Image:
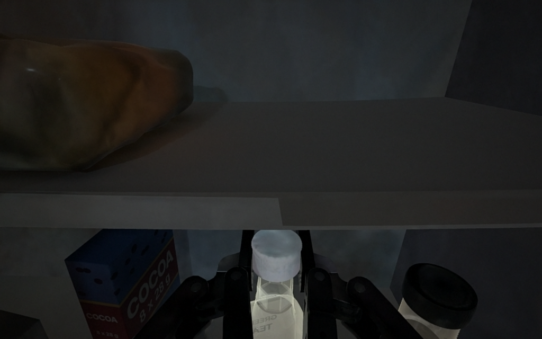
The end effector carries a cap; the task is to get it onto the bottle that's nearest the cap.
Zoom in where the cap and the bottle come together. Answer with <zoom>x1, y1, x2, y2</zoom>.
<zoom>200, 219, 320, 339</zoom>
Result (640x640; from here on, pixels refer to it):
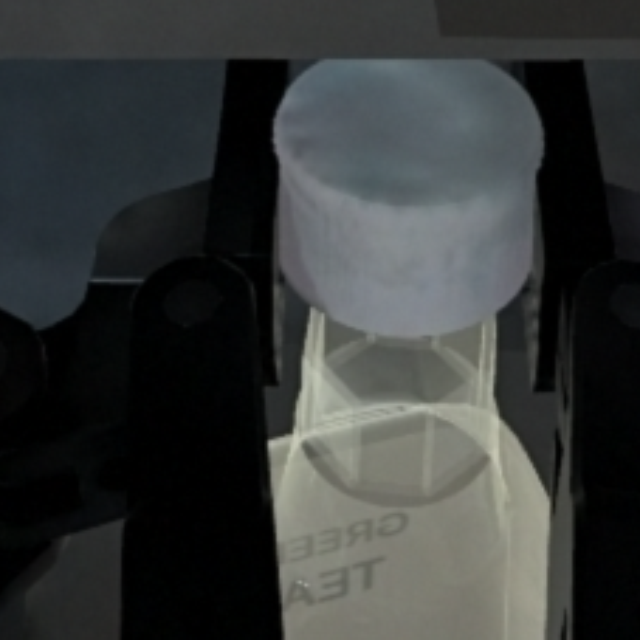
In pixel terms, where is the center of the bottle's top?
x=401, y=333
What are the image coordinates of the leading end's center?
x=404, y=236
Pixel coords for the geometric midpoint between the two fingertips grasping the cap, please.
x=402, y=77
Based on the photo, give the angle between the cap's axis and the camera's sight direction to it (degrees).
48
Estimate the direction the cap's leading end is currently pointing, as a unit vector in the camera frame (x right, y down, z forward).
[-0.02, 0.93, 0.36]
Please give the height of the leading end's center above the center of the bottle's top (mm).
19
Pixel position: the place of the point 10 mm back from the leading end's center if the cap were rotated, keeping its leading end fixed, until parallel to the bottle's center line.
x=407, y=167
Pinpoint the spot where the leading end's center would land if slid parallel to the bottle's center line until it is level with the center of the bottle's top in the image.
x=397, y=361
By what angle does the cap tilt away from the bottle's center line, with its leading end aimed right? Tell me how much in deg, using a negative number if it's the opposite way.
1
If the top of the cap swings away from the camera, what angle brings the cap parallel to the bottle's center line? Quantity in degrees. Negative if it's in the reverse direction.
-1
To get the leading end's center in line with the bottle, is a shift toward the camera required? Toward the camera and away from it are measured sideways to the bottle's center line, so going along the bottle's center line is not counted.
No
